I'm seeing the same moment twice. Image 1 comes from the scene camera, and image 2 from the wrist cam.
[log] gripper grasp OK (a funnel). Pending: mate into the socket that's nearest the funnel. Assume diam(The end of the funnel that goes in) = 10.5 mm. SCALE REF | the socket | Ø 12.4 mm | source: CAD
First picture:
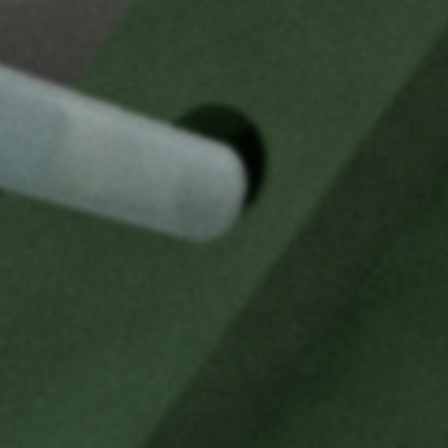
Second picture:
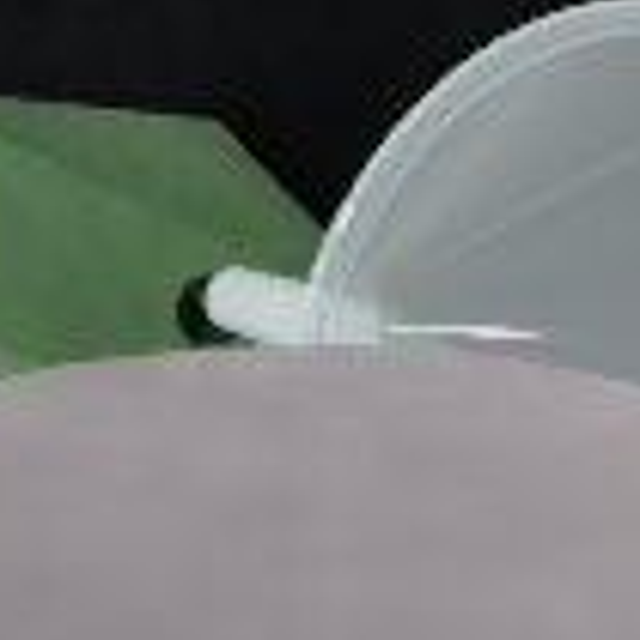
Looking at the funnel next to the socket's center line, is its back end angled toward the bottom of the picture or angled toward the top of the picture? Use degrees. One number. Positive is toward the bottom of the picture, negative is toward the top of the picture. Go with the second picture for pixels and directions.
14

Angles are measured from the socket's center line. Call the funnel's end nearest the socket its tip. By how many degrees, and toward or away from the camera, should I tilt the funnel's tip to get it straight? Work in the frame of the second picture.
7 degrees, toward the camera.

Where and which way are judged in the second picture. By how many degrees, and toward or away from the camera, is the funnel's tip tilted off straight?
7 degrees, away from the camera.

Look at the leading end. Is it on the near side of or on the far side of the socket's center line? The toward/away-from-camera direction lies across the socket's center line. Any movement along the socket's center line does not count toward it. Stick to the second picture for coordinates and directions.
far side

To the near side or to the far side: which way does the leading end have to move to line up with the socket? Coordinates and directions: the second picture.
near side
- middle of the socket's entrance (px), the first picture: (211, 163)
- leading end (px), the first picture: (205, 192)
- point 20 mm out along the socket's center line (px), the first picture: (120, 145)
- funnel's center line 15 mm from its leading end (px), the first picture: (108, 161)
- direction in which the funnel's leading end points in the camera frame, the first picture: [0.66, 0.19, 0.73]
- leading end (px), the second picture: (233, 298)
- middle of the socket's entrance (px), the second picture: (209, 311)
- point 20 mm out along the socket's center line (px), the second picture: (269, 294)
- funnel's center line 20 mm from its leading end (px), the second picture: (287, 314)
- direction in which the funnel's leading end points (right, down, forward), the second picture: [-0.46, 0.08, 0.88]
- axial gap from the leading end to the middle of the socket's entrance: 3 mm
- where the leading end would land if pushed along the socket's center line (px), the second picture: (224, 300)
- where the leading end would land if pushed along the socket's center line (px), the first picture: (219, 194)

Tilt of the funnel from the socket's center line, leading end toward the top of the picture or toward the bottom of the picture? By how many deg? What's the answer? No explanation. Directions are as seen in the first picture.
5° down

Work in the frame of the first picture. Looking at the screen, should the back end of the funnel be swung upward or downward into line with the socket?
downward
